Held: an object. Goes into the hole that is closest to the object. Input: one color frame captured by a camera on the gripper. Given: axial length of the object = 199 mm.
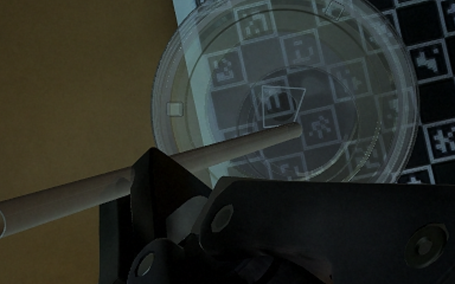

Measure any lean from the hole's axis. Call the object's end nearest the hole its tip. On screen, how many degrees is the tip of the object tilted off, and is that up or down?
6°, up

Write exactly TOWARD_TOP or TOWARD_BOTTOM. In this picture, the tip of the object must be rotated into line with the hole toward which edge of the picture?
TOWARD_BOTTOM

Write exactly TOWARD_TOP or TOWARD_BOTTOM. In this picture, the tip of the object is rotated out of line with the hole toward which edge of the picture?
TOWARD_TOP

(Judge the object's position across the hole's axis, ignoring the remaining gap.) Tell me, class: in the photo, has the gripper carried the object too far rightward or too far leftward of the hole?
It has carried it too far rightward.

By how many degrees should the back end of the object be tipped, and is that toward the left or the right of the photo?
10°, toward the right.

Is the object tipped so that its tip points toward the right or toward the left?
Its tip points toward the right.

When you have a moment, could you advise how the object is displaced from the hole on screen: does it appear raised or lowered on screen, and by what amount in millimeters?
Lowered, 10 mm
